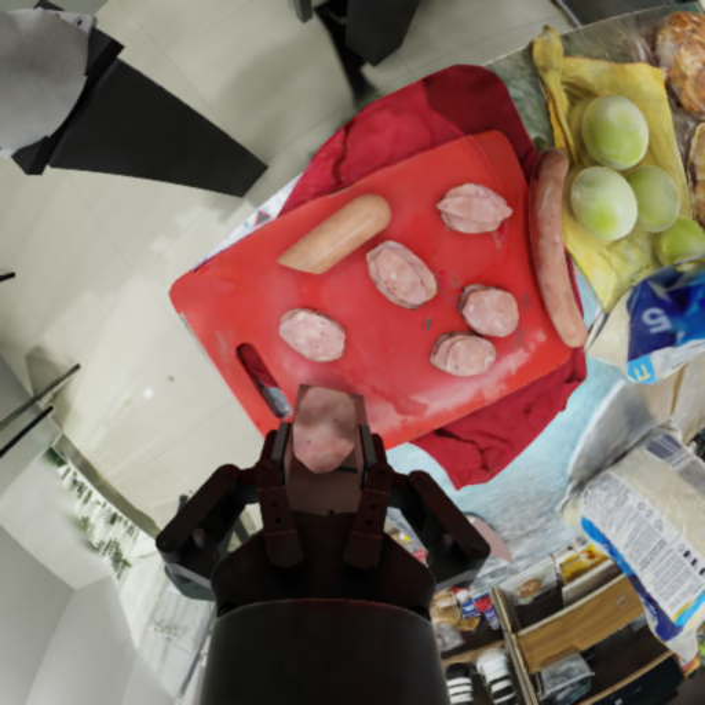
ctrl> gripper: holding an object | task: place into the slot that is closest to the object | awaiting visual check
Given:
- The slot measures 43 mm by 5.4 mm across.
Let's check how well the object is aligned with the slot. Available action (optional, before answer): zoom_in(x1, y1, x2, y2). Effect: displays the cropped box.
zoom_in(250, 360, 400, 510)
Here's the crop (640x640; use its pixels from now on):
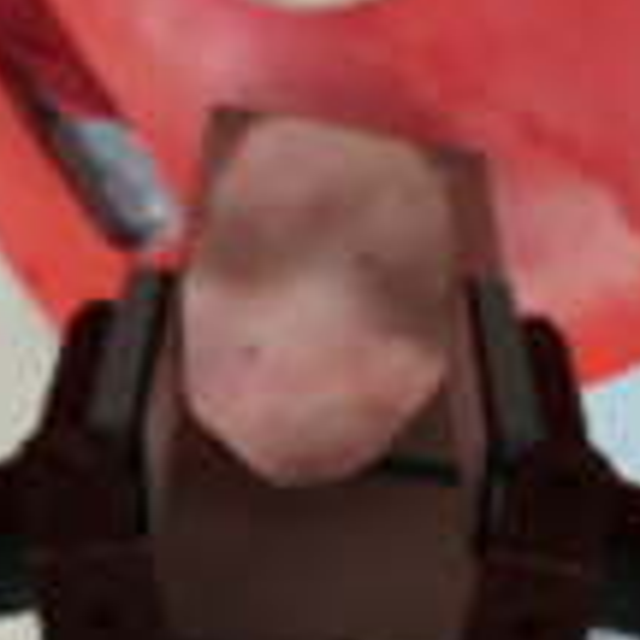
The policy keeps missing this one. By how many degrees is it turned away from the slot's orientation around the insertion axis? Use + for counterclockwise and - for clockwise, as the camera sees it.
20°
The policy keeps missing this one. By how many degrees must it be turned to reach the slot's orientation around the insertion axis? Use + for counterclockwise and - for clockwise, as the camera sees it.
-20°
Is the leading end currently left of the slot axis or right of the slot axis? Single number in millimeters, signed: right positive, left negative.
-2.0
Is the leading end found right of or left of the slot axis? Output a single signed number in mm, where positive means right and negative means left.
-2.0
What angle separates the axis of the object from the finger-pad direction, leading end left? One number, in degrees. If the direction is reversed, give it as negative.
-4
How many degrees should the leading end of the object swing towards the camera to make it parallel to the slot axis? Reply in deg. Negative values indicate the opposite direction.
3
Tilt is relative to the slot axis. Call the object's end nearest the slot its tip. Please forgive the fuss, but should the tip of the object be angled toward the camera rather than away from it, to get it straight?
Yes
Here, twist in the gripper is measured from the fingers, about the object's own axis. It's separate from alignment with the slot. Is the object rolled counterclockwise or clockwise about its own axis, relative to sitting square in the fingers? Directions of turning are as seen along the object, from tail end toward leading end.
counterclockwise
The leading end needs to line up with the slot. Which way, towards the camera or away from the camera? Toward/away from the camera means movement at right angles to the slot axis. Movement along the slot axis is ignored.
away
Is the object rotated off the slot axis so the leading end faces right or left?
right
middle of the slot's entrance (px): [345, 459]
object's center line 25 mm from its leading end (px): [321, 349]
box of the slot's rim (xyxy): [211, 428, 477, 488]
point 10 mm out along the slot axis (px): [358, 412]
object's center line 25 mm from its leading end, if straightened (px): [360, 351]
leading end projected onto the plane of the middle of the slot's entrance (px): [322, 497]
